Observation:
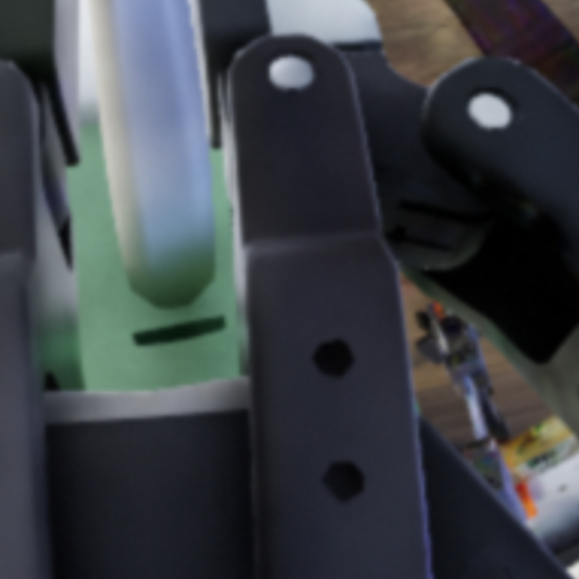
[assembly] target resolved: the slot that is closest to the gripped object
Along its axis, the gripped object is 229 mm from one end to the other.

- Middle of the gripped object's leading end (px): [174, 303]
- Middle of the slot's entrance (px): [178, 332]
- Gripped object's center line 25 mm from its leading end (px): [162, 205]
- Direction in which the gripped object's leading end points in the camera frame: [0.11, 0.66, 0.74]
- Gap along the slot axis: 2 mm
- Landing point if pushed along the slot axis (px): [176, 311]
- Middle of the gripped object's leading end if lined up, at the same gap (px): [176, 324]
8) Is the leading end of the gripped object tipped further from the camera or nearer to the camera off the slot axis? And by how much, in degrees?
1° further
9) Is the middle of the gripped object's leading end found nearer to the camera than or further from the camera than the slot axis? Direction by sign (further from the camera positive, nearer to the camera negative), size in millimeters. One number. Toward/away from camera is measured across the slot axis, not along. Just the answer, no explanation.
+5
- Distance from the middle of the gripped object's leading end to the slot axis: 5 mm
